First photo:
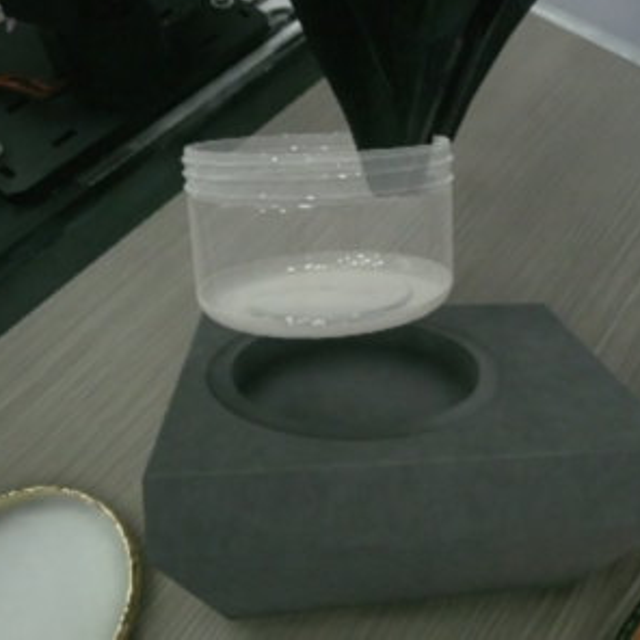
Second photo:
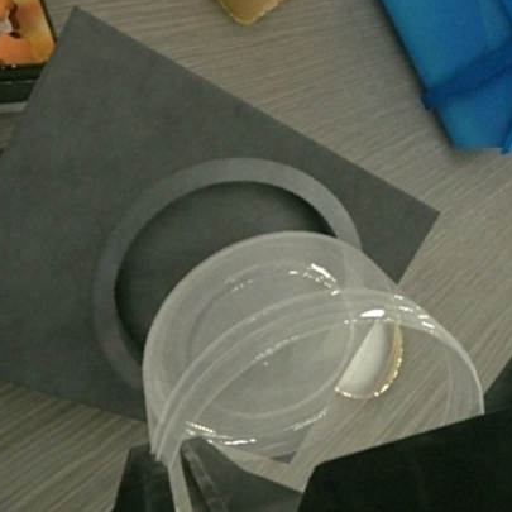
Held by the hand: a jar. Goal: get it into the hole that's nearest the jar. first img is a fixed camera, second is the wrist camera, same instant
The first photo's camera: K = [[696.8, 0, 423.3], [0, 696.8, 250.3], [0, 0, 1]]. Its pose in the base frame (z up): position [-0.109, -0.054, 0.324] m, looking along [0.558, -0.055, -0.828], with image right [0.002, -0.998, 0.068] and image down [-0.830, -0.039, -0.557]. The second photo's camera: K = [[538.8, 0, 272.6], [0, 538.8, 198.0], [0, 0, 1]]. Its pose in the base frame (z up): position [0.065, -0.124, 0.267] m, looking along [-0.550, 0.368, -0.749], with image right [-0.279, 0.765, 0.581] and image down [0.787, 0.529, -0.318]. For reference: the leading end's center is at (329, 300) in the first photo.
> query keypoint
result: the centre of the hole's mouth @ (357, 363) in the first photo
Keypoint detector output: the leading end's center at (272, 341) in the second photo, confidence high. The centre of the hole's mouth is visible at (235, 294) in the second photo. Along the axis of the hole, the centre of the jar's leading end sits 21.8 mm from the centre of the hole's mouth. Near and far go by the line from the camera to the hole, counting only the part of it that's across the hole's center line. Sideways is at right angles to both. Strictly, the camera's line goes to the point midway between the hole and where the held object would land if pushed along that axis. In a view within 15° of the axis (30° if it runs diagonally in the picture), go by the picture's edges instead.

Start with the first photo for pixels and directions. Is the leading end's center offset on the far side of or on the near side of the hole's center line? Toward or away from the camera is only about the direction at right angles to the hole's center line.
far side
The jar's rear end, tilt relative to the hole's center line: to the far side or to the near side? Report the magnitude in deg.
far side, 3 degrees
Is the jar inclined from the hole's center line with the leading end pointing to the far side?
no
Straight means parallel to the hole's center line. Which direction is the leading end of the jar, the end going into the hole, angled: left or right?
right
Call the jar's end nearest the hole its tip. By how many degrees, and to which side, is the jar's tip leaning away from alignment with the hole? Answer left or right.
4 degrees, right
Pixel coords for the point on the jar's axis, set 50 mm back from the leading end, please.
(320, 148)
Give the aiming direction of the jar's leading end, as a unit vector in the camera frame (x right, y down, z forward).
[0.02, 0.97, 0.23]
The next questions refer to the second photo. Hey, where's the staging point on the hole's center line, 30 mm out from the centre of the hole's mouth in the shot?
(255, 338)
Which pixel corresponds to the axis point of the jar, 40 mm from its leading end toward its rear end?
(317, 432)
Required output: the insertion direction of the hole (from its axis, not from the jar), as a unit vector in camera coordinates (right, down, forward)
[-0.26, -0.27, 0.93]
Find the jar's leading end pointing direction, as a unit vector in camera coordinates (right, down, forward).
[-0.29, -0.34, 0.89]
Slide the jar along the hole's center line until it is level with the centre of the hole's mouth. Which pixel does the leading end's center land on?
(256, 309)
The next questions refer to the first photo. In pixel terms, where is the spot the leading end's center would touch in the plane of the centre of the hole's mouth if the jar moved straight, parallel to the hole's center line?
(328, 361)
